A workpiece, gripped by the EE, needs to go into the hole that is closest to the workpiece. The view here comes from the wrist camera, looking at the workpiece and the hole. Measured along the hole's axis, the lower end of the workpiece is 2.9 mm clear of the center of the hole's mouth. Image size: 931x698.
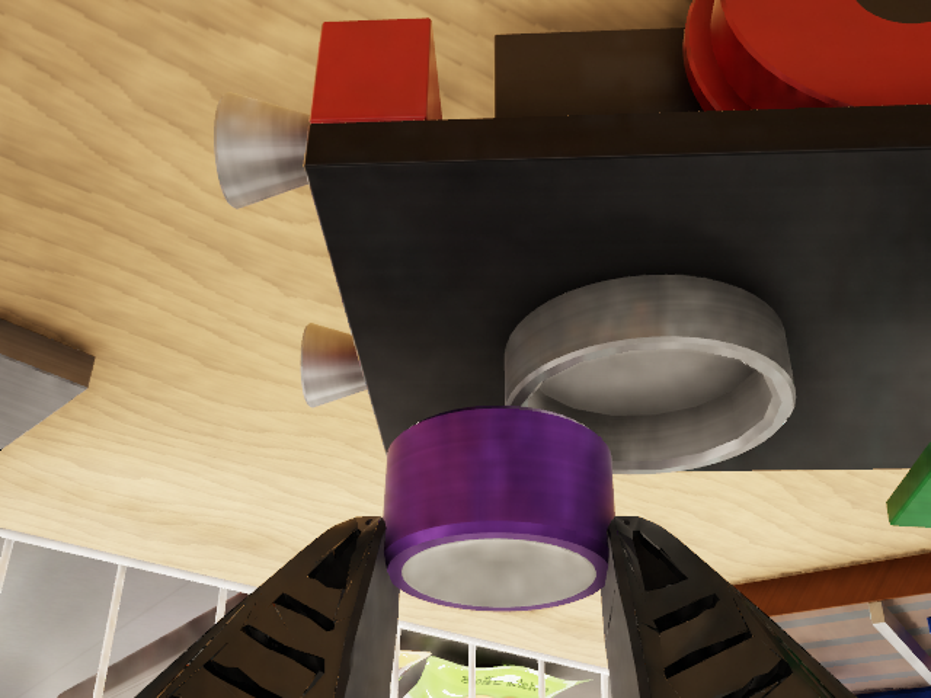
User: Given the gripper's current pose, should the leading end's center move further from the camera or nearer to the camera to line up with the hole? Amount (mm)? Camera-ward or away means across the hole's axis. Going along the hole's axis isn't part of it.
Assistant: 1 mm nearer
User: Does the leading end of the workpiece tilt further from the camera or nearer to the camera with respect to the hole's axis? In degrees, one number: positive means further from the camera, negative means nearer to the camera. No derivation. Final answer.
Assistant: 1.0
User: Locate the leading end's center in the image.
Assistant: (498,456)
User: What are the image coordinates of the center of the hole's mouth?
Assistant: (648,415)
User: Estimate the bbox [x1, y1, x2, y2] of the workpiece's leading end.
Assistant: [387, 401, 611, 502]
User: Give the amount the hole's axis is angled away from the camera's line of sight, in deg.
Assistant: 62.3
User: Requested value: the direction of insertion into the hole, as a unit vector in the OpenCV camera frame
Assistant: [0.02, -0.85, 0.53]
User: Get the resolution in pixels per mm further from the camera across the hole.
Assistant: 5.9
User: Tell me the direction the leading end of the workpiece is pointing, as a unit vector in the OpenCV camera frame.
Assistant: [0.02, -0.84, 0.54]
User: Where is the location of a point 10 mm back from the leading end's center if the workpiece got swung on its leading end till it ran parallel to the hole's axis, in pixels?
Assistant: (498,576)
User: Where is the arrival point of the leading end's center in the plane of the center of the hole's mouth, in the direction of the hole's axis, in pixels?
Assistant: (498,424)
